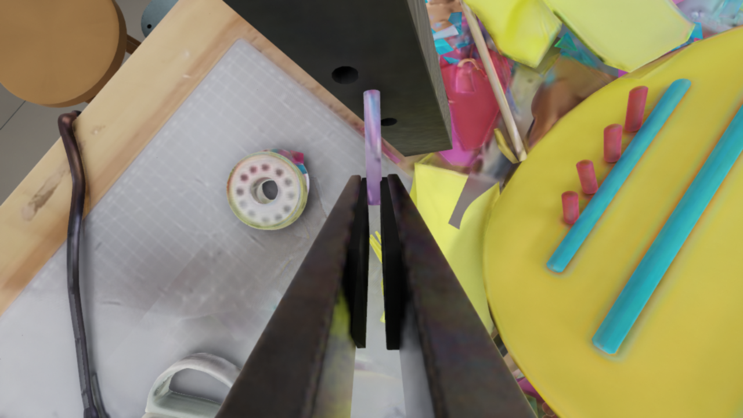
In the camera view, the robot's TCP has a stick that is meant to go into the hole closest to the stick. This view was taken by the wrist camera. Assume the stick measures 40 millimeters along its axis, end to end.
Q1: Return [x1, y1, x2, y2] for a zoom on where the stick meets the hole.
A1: [280, 30, 440, 190]
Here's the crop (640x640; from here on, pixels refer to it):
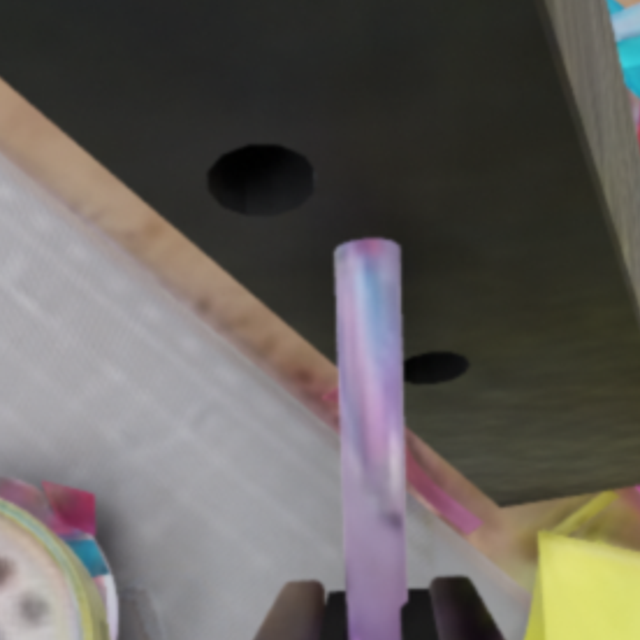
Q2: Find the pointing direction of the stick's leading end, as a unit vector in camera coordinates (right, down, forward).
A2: [-0.03, -0.99, -0.14]
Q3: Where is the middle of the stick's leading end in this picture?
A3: x=367, y=248
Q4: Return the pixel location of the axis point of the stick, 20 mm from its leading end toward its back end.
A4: x=373, y=478
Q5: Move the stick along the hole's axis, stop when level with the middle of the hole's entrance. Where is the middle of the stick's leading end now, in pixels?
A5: x=365, y=212
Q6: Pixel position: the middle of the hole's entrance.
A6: x=262, y=182
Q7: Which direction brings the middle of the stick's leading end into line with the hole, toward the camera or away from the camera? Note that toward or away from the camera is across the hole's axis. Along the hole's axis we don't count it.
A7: Toward
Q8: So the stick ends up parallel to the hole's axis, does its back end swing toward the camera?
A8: Yes
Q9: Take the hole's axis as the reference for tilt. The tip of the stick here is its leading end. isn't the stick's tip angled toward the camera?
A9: yes
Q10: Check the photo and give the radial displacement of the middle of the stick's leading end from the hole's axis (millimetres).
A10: 9.9 mm
